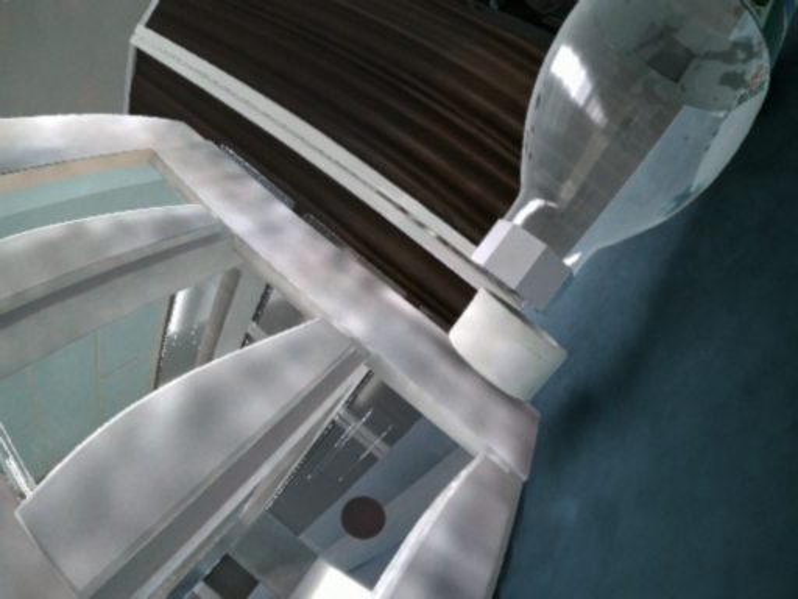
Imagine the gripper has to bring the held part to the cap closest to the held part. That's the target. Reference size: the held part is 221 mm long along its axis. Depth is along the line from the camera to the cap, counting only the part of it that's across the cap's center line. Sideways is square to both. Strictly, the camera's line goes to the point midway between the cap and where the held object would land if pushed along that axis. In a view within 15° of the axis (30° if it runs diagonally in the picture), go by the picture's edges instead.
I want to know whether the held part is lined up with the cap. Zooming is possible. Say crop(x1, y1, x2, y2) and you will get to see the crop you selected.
crop(330, 30, 780, 480)
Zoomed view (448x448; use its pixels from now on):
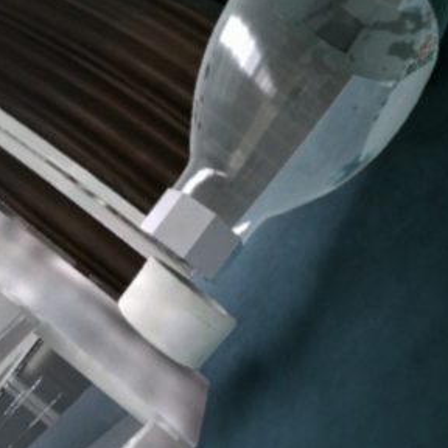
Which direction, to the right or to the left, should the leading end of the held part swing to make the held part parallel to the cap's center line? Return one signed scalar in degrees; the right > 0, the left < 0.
0
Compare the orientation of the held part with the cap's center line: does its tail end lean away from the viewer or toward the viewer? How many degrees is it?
4° away
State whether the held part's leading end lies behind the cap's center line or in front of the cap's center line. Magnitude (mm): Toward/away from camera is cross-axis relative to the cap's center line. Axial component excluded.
Unclear from this view: somewhere between 14.0 mm in front and 10.0 mm behind. I'd look again from closer, or from another side.
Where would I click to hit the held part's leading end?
(177, 257)
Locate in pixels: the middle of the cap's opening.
(195, 288)
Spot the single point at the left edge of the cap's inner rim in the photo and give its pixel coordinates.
(157, 259)
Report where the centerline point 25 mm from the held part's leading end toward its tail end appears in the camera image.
(230, 186)
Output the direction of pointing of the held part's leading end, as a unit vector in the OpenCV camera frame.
[-0.60, 0.78, 0.15]
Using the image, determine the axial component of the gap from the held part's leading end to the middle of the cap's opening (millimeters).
4.2
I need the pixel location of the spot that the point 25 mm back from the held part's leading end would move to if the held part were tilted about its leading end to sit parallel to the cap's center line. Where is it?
(230, 185)
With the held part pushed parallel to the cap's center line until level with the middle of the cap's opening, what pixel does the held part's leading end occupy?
(167, 269)
